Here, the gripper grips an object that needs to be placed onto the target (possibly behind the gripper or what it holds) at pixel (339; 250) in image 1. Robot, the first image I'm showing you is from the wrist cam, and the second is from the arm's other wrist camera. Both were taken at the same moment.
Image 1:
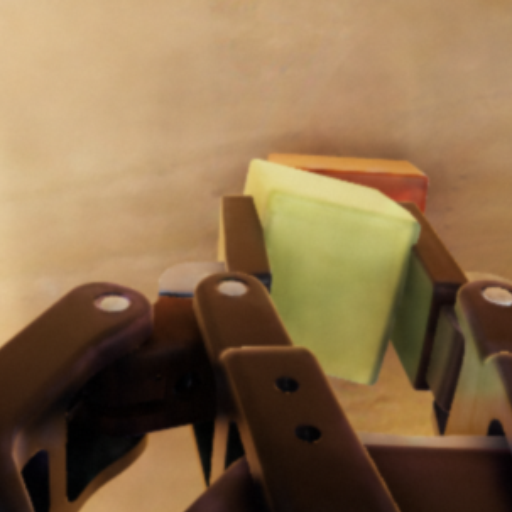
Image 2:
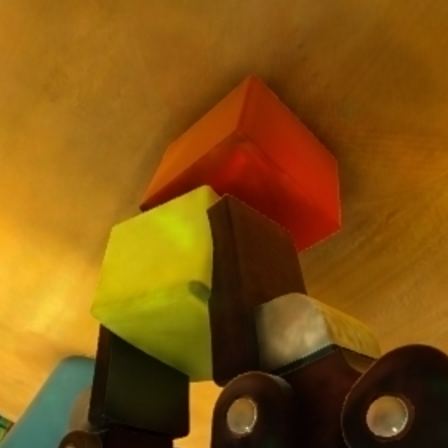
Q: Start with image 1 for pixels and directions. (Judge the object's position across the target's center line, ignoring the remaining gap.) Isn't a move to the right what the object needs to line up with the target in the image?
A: Yes

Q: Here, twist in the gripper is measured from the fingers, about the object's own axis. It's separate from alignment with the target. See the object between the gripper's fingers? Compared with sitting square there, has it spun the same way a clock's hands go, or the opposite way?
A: It has spun the same way as a clock's hands, by 8°.

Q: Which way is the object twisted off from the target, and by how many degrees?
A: Clockwise, 9°

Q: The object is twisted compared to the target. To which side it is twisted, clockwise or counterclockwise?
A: Clockwise

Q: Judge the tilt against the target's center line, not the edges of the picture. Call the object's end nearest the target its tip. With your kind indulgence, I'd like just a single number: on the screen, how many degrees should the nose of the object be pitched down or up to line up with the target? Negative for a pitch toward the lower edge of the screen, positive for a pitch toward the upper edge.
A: -4°

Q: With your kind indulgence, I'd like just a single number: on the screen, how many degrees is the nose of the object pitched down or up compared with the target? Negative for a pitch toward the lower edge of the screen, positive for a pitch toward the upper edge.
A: +4°

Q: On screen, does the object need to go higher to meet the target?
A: No

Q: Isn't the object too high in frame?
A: Yes
